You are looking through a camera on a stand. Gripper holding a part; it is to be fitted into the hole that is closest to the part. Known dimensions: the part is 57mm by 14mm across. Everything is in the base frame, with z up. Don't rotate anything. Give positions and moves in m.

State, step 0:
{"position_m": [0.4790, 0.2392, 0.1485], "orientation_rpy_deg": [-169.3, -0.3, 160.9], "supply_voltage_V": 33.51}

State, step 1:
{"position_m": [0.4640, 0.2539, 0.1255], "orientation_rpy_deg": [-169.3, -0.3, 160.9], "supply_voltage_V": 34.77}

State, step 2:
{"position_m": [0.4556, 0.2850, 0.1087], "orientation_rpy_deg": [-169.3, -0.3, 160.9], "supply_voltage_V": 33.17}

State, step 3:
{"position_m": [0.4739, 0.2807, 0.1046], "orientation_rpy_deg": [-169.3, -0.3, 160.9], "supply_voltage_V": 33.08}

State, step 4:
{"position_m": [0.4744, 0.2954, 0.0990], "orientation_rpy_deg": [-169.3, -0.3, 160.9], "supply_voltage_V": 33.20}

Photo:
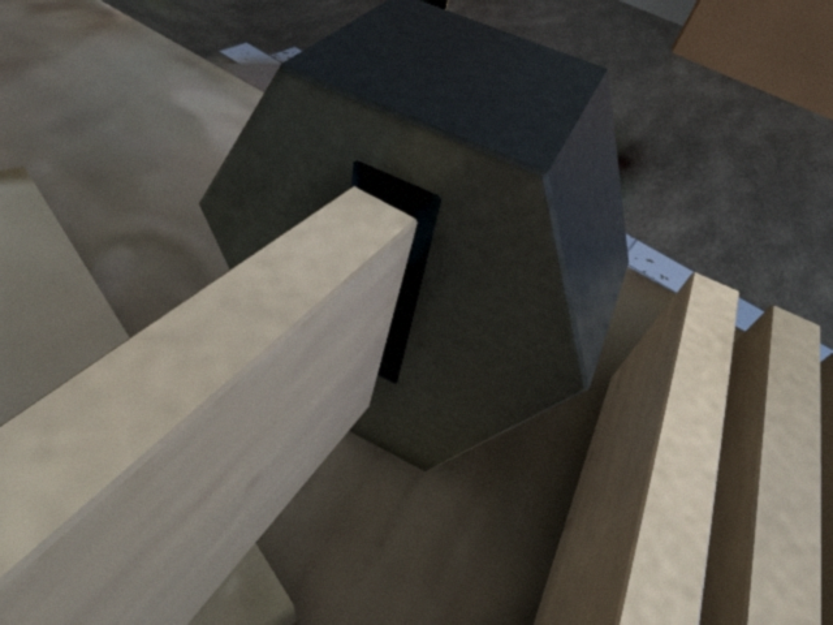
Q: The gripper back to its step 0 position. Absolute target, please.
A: [0.4790, 0.2392, 0.1485]
